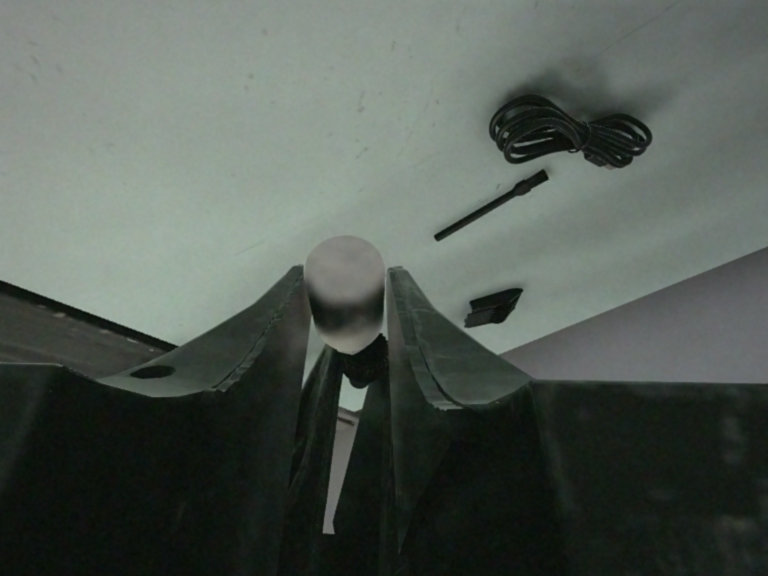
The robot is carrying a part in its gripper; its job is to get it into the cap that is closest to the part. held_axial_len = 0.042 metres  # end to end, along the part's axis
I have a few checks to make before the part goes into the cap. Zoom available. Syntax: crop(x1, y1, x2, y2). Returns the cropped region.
crop(250, 230, 420, 400)
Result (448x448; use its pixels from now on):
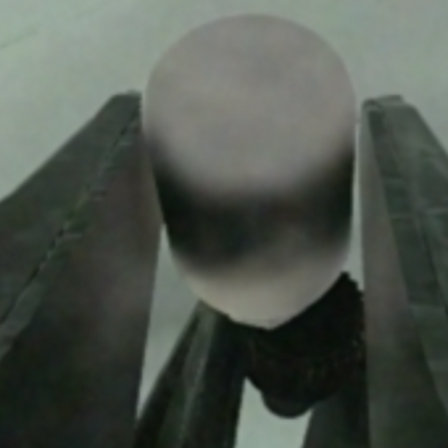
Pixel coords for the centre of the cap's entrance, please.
[304, 307]
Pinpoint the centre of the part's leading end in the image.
[264, 281]
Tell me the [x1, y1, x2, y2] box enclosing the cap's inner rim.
[248, 260, 359, 357]
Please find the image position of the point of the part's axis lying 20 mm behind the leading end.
[258, 202]
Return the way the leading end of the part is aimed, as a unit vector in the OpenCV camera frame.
[-0.02, 0.50, 0.87]
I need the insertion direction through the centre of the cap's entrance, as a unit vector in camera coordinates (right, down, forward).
[-0.12, 0.59, 0.80]
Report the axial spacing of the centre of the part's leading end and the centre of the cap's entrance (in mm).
3.7
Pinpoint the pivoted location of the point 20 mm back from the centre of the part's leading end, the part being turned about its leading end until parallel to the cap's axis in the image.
[278, 185]
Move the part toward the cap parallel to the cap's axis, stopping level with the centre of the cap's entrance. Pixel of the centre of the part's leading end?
[262, 297]
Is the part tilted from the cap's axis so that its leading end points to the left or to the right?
right
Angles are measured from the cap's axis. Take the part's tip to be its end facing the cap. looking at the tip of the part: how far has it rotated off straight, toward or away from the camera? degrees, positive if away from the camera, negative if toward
+7°
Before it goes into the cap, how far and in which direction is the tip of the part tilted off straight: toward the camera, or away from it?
7° away from the camera
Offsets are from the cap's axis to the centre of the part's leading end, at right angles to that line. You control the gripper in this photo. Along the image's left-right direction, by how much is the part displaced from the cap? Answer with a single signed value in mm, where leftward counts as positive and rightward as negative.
+5.2 mm
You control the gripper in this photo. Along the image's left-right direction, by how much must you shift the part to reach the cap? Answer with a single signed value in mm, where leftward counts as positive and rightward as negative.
-5.2 mm
